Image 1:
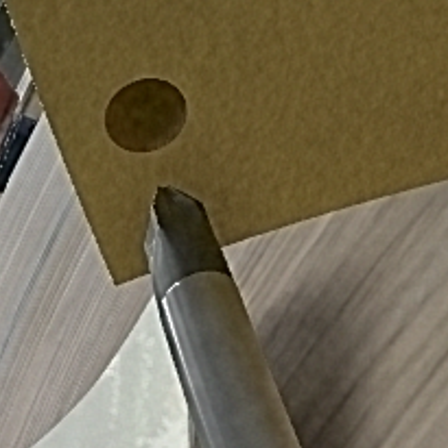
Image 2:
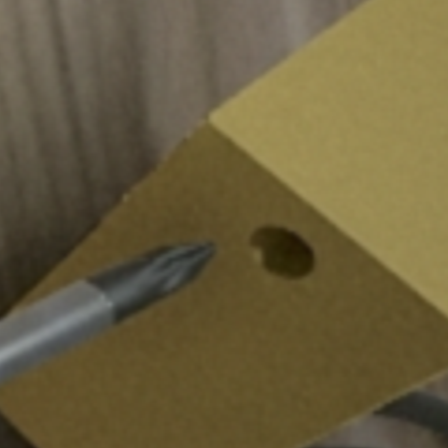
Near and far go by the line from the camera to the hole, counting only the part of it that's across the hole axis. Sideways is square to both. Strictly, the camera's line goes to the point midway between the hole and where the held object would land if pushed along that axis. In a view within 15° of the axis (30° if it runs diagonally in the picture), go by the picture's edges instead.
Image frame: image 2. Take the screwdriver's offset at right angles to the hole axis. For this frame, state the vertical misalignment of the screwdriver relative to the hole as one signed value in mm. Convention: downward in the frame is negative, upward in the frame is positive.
+5 mm
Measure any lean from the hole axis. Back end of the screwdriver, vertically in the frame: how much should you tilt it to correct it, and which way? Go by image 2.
10°, down
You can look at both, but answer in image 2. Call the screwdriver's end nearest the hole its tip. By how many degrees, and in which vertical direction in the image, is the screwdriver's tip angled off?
10° down
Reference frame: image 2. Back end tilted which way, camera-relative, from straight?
Away from the camera.
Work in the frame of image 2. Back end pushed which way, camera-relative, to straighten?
Toward the camera.
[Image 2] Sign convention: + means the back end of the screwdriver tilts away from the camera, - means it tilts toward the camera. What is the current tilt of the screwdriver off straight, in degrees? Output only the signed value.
+9
